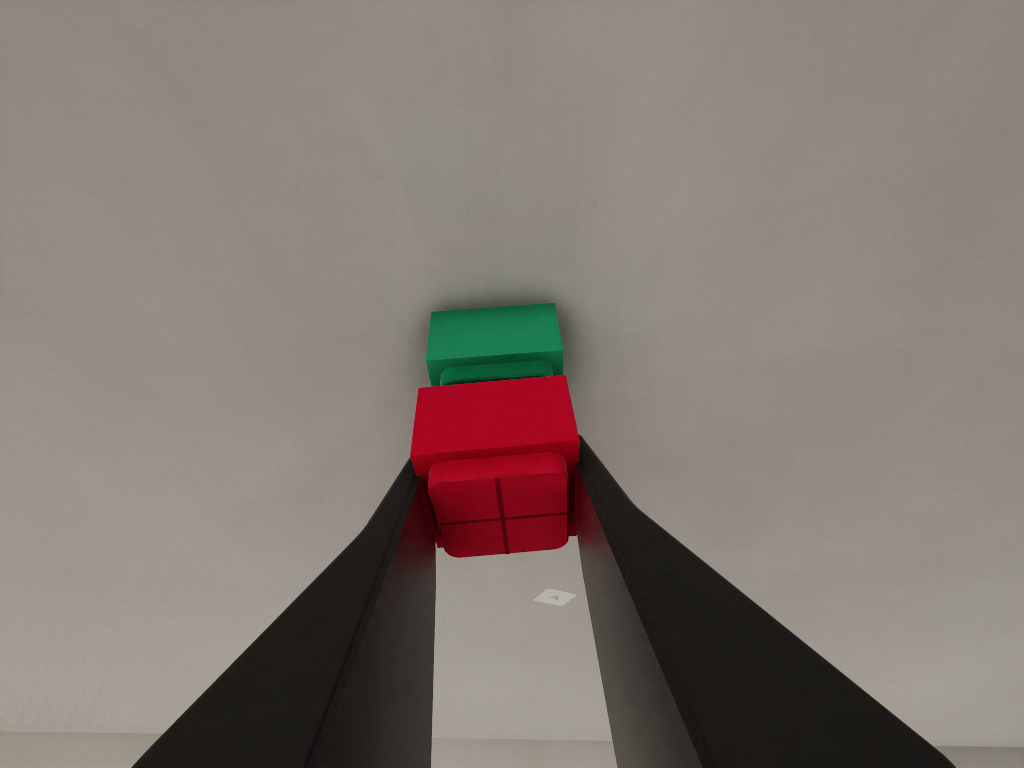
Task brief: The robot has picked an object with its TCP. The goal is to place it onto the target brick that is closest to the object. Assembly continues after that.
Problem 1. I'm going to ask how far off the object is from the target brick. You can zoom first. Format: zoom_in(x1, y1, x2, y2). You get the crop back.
zoom_in(350, 270, 620, 540)
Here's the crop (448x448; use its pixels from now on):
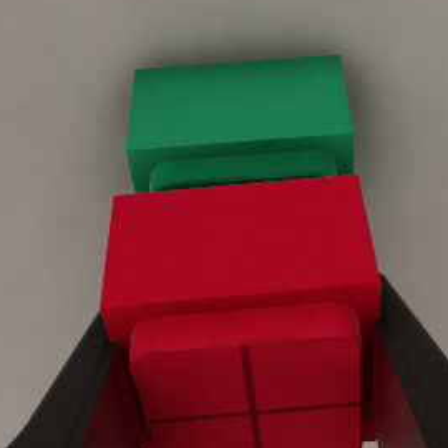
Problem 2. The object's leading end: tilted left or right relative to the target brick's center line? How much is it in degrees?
left, 1°
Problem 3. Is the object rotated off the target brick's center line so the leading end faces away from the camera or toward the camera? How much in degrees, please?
away, 3°
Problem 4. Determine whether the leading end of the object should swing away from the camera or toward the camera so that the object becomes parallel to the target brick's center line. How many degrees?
toward, 3°
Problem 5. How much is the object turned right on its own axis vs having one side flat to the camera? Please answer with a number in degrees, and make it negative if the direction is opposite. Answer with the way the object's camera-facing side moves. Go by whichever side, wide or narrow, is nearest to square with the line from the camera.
-3
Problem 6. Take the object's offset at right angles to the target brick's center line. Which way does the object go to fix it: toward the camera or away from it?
Away from the camera, 0.9 mm.
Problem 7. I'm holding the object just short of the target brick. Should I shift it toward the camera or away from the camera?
I should shift it away from the camera.
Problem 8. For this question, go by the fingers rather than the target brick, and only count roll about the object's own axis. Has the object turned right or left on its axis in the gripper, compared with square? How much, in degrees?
0°
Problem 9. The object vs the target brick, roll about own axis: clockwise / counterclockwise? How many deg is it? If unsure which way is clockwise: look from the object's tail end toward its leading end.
counterclockwise, 1°
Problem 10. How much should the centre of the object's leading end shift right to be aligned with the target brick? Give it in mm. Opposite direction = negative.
0.6
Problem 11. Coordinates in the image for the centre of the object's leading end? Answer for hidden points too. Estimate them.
(246, 269)
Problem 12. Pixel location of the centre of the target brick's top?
(249, 245)
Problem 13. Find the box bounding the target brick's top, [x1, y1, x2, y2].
[144, 170, 340, 309]
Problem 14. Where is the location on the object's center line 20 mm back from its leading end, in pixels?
(252, 385)
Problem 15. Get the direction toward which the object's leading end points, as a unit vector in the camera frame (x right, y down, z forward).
[-0.06, -0.65, 0.76]
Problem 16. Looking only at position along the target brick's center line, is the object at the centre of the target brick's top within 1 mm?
no
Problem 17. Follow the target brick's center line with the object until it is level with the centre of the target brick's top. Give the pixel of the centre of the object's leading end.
(245, 240)
